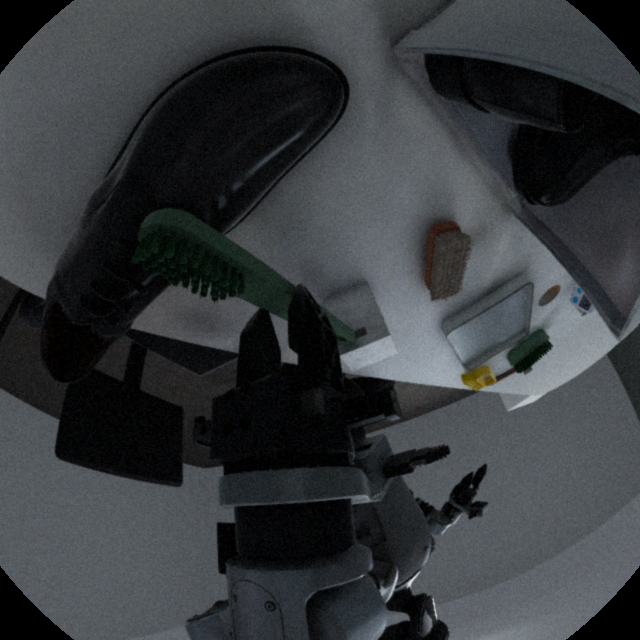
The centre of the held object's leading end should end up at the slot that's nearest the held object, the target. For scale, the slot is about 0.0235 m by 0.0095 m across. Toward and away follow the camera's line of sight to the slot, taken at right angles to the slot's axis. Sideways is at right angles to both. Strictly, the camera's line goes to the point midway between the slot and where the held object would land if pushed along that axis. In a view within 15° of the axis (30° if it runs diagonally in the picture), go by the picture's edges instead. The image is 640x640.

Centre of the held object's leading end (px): (348, 339)
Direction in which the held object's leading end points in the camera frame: [0.49, 0.29, 0.82]
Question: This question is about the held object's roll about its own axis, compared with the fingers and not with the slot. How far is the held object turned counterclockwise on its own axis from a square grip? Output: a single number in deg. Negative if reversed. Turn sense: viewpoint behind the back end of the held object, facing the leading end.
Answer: -15
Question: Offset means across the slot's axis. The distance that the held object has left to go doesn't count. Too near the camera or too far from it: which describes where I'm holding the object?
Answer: Too near the camera.
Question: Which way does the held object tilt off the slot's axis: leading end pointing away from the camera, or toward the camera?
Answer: Away
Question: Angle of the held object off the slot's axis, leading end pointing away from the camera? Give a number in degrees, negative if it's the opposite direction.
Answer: +9
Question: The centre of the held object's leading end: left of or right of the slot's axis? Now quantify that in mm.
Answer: Left, 7.1 mm
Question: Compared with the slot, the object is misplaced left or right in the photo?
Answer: Left
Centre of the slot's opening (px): (354, 335)
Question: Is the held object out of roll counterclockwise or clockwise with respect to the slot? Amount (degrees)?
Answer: Clockwise, 17°
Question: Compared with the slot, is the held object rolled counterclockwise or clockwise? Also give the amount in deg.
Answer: Clockwise, 17°
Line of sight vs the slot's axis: 34°
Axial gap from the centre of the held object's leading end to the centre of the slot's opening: 3.5 mm
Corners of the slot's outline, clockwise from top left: (342, 335), (364, 326), (367, 334), (344, 343)
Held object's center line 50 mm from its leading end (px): (321, 323)
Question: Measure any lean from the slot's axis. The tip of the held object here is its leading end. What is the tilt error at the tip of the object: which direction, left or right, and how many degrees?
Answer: Right, 11°
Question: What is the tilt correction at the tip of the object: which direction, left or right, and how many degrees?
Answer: Left, 11°
